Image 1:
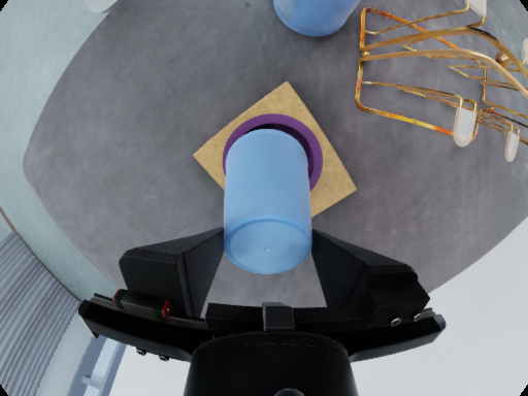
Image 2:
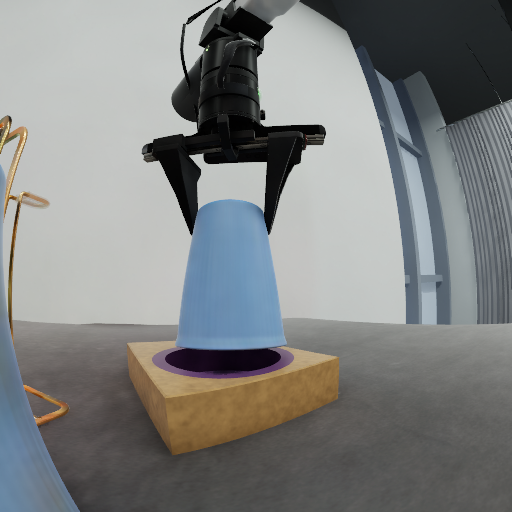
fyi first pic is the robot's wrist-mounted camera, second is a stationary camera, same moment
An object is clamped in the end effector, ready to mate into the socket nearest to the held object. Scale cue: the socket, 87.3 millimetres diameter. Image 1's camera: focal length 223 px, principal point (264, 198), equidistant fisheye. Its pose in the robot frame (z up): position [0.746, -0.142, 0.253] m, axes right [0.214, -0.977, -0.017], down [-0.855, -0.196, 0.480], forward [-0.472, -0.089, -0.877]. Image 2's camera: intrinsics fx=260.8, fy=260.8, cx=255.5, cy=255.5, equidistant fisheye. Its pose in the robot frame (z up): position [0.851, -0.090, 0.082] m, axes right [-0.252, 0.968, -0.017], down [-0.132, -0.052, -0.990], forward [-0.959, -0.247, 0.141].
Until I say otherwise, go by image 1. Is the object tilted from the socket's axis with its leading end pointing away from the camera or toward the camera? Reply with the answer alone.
Toward
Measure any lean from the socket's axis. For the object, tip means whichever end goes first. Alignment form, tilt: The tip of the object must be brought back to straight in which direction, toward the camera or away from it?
The tip must be brought back 8° away from the camera.
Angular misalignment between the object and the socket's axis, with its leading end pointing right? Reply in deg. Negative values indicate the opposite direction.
0
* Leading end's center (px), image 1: (266, 167)
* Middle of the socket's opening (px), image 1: (272, 164)
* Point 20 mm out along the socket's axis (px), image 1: (273, 171)
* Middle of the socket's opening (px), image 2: (222, 356)
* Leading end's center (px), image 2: (230, 346)
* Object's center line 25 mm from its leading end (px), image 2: (230, 313)
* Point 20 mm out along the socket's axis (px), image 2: (222, 330)
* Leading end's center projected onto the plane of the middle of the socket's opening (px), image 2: (231, 356)
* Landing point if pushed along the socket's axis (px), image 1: (266, 165)
